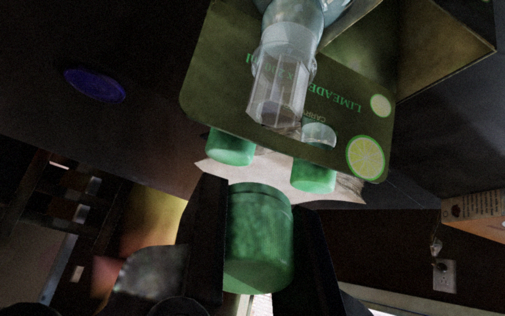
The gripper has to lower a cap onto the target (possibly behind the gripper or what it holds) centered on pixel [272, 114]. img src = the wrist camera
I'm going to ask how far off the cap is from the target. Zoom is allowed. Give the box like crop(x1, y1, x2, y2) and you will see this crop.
crop(70, 16, 370, 316)
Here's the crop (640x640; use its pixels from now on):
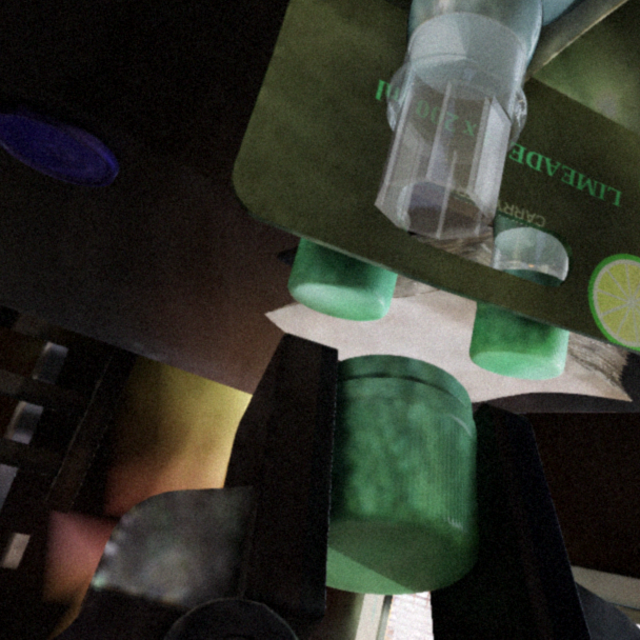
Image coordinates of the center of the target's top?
[432, 210]
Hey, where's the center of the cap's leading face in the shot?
[386, 407]
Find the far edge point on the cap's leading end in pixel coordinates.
[381, 451]
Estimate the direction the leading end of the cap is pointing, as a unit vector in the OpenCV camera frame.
[0.05, -0.72, 0.70]
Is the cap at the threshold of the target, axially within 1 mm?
No
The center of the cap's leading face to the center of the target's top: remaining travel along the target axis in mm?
34.6 mm
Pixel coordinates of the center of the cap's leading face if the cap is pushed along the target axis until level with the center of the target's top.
[432, 204]
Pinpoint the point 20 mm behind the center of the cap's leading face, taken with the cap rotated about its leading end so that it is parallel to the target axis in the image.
[355, 550]
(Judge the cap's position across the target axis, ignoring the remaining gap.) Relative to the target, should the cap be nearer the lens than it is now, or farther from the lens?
Farther
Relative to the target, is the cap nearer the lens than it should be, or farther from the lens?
Nearer
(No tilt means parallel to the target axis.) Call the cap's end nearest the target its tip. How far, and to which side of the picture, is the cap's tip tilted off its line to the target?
7° to the left
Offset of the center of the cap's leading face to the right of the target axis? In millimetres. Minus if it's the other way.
-0.3
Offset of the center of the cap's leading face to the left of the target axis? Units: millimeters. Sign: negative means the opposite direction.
0.3
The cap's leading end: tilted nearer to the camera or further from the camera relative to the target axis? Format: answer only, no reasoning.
Further
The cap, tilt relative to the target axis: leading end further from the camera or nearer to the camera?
Further
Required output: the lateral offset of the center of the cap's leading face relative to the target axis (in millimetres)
2.0 mm
